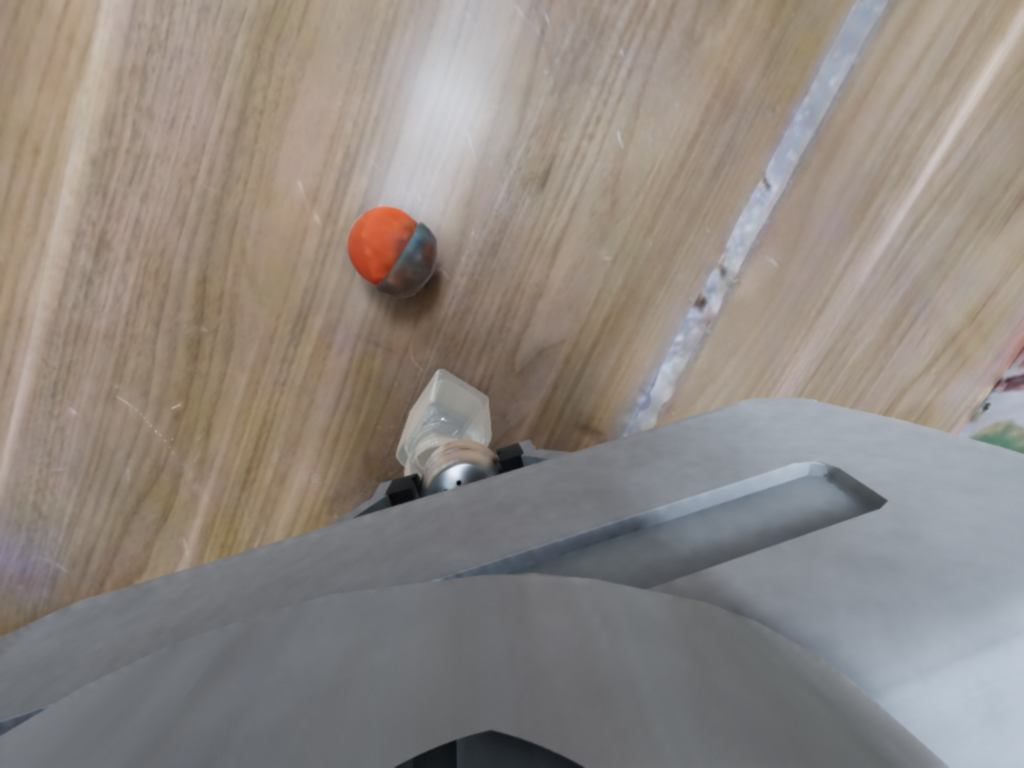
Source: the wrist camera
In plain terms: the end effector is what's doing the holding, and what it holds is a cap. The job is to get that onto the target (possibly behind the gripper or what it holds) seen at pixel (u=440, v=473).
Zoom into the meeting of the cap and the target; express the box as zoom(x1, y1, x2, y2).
zoom(340, 320, 540, 520)
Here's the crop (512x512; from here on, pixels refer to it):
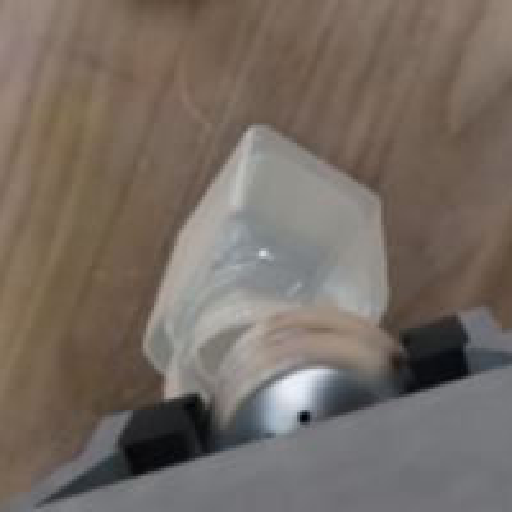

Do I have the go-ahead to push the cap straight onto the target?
Not yet. Tilt the cap's rear end 7 degrees further from the camera, pivoting on its leading end. Move the cap 9 mm to the left and 1 mm further from the camera. Then slide it straight on.
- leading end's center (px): [314, 404]
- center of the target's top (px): [258, 392]
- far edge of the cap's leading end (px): [307, 500]
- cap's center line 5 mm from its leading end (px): [314, 416]
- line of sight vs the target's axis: 28 degrees
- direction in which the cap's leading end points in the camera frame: [-0.14, -0.12, 0.98]
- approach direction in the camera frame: [-0.13, -0.25, 0.96]
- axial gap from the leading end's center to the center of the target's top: 5 mm
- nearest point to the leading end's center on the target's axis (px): [256, 408]
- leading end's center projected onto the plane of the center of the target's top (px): [314, 389]
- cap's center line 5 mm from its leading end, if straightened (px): [314, 420]
